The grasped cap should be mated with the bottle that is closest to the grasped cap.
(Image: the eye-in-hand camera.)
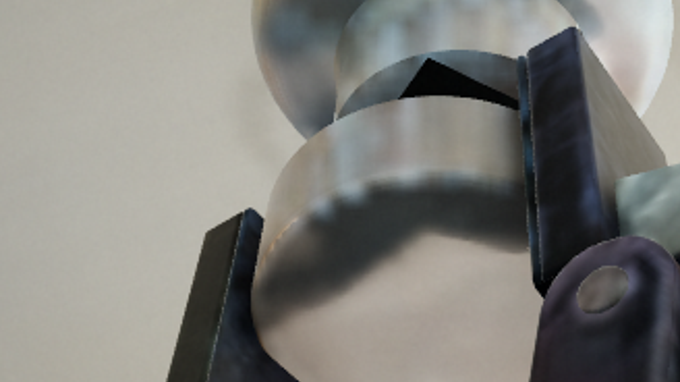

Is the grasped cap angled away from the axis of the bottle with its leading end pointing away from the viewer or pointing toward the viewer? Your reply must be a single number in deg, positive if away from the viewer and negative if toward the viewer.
4
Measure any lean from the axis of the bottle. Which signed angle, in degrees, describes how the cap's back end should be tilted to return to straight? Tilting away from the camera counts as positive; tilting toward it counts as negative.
+4°
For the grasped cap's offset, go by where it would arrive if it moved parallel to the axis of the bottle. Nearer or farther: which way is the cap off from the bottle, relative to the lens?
Farther
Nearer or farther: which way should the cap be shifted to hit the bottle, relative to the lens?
Nearer
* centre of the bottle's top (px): [461, 156]
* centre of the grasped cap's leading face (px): [439, 239]
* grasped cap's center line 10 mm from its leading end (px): [439, 300]
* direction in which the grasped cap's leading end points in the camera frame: [-0.05, -0.63, 0.77]
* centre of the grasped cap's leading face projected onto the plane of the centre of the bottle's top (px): [441, 178]
